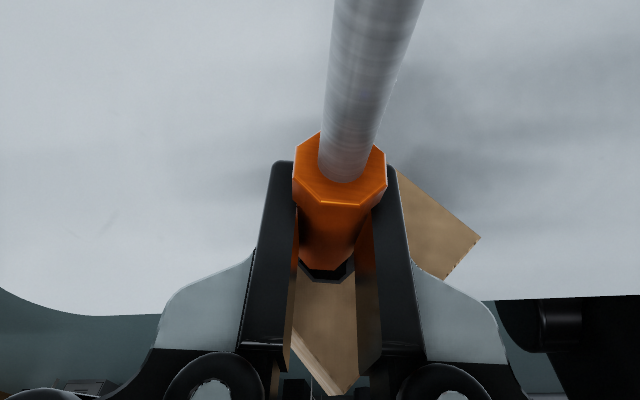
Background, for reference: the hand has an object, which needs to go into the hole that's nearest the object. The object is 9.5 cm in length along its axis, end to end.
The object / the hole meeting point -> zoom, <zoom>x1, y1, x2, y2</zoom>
<zoom>180, 0, 490, 310</zoom>
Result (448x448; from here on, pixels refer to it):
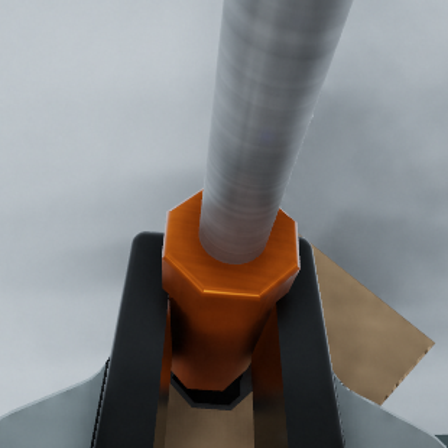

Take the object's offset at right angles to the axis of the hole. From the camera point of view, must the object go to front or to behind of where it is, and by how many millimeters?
To behind, 1.9 mm

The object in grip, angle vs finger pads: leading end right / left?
Left

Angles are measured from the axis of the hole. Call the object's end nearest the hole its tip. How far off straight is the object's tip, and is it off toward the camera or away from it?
6.0°, away from the camera
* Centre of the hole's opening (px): (213, 365)
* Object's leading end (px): (206, 351)
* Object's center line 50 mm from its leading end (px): (246, 175)
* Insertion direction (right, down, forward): [-0.09, 0.55, 0.83]
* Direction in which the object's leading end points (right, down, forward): [-0.07, 0.46, 0.88]
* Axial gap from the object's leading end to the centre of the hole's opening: 9.9 mm
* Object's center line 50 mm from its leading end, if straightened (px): (253, 139)
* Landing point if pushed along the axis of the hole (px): (202, 370)
